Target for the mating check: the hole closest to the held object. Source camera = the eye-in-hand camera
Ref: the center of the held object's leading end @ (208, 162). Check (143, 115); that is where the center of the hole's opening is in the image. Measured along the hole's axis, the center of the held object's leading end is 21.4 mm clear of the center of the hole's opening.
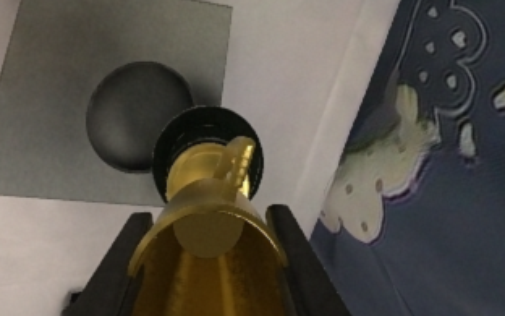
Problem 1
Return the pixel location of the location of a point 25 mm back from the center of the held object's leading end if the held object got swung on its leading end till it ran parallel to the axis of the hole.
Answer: (220, 171)
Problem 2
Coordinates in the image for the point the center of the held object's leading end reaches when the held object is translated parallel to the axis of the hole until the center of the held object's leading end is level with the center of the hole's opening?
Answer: (200, 156)
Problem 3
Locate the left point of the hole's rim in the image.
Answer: (85, 115)
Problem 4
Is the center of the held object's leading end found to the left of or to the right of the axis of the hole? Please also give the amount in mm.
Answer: Right, 28.0 mm
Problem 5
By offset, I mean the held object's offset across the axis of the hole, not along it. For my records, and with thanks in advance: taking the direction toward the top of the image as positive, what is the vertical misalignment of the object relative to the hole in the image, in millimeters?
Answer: -19.2 mm
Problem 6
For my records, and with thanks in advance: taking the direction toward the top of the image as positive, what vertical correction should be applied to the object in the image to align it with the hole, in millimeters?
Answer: +19.2 mm
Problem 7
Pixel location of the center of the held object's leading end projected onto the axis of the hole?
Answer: (144, 116)
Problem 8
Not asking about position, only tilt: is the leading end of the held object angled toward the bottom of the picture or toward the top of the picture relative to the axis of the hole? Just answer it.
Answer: Up
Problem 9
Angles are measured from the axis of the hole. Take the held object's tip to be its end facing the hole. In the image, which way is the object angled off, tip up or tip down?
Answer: Tip up
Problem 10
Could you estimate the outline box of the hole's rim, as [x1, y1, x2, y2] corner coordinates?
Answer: [85, 61, 197, 173]
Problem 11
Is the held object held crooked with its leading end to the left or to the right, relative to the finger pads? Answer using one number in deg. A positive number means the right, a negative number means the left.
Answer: -1
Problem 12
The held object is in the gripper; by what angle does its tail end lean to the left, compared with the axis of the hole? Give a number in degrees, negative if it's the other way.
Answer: 10
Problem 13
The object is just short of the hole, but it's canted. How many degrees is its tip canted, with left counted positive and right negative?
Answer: -10°
